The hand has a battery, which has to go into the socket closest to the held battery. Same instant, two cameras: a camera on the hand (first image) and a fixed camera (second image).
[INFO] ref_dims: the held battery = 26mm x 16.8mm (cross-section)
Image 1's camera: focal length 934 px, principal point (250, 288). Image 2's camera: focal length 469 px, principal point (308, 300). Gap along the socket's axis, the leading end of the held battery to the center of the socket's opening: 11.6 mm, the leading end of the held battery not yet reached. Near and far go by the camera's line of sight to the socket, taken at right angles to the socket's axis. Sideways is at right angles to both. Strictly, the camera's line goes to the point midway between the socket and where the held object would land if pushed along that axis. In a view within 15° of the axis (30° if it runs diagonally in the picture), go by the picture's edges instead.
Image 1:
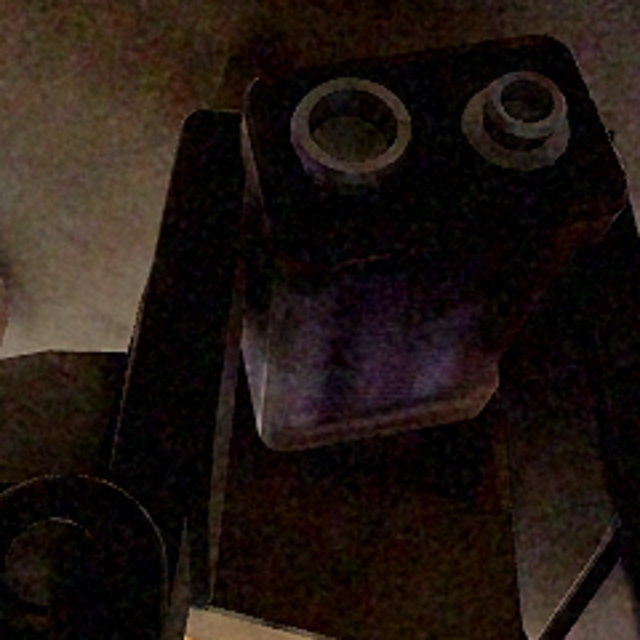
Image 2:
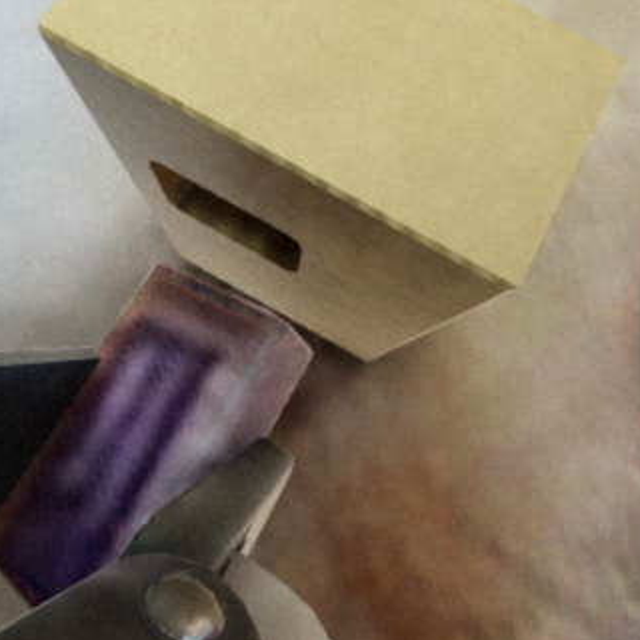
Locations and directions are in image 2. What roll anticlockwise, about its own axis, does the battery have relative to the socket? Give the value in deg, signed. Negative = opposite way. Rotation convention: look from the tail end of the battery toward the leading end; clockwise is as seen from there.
25
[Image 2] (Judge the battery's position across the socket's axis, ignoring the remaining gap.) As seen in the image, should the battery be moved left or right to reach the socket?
Left
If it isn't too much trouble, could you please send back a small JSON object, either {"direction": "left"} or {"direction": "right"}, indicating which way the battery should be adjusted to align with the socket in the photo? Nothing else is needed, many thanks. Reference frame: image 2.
{"direction": "left"}
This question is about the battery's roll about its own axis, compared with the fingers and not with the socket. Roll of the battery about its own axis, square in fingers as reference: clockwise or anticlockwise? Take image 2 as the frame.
Anticlockwise
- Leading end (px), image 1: (360, 368)
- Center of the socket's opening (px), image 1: (417, 419)
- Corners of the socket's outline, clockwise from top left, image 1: (325, 331), (534, 379), (518, 515), (296, 461)
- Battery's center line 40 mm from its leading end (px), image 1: (421, 175)
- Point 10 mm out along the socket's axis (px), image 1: (432, 390)
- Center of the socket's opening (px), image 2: (228, 221)
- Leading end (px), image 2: (237, 306)
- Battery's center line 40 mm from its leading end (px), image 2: (85, 548)
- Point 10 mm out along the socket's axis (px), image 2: (195, 271)
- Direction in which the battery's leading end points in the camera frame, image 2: [0.49, -0.84, 0.24]
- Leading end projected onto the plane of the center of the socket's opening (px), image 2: (273, 246)
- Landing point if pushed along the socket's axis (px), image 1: (349, 404)
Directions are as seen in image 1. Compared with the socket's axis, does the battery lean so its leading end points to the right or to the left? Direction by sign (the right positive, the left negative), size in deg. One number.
0
